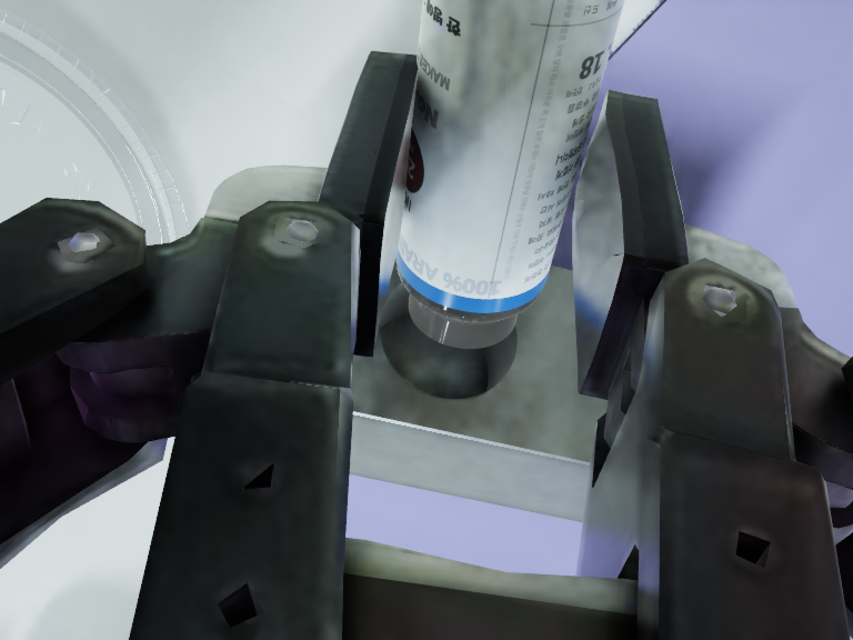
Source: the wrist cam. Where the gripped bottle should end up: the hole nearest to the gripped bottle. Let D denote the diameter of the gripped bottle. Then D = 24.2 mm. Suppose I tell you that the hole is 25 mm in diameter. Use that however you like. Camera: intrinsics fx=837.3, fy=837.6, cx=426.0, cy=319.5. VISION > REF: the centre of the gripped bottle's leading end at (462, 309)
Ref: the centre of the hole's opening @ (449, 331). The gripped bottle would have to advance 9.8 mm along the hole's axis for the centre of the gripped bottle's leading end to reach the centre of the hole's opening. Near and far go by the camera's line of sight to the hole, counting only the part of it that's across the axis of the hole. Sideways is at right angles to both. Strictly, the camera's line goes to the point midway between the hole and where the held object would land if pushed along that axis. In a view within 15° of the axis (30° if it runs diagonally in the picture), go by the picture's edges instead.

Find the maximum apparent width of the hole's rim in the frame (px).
141
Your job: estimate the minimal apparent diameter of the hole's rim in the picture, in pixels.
125
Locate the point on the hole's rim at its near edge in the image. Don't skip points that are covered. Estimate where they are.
(416, 388)
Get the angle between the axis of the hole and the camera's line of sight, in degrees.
26.6
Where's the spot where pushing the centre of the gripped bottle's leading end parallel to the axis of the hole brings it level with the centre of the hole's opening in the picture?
(449, 332)
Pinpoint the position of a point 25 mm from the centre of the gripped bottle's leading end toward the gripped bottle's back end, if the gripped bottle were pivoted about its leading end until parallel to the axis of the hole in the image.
(505, 236)
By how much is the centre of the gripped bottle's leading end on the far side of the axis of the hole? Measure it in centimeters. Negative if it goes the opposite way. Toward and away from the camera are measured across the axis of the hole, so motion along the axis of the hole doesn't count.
0.00
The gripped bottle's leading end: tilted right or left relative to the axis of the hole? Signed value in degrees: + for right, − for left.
14.1
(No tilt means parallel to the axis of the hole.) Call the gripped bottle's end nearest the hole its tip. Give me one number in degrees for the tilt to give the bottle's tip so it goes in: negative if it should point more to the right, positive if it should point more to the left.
+14.1°
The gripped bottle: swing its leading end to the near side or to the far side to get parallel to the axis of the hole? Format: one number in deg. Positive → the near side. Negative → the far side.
-16.9
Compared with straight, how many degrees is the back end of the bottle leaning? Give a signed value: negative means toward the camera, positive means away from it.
+16.9°
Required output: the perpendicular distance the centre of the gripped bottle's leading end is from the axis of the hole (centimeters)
0.00
